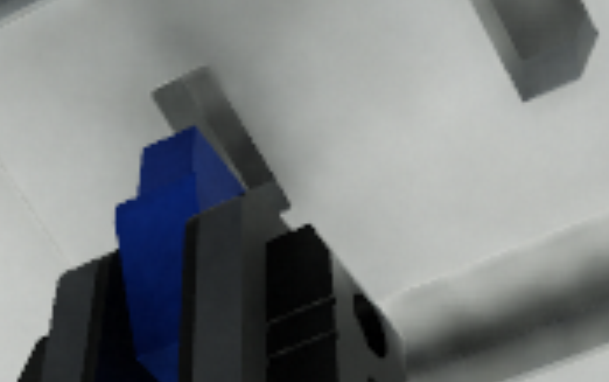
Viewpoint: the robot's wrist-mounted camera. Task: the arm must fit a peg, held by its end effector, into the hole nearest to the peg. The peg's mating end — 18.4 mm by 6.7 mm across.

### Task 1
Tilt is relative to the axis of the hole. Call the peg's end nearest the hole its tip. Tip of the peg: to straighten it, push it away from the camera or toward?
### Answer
Away
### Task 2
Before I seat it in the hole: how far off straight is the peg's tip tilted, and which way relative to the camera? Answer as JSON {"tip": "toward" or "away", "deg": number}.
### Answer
{"tip": "toward", "deg": 11.7}
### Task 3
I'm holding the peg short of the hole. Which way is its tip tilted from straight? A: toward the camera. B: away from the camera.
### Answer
A
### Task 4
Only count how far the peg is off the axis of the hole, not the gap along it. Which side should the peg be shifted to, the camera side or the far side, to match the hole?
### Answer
The camera side, 3 mm.
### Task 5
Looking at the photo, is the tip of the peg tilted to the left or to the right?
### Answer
To the left.
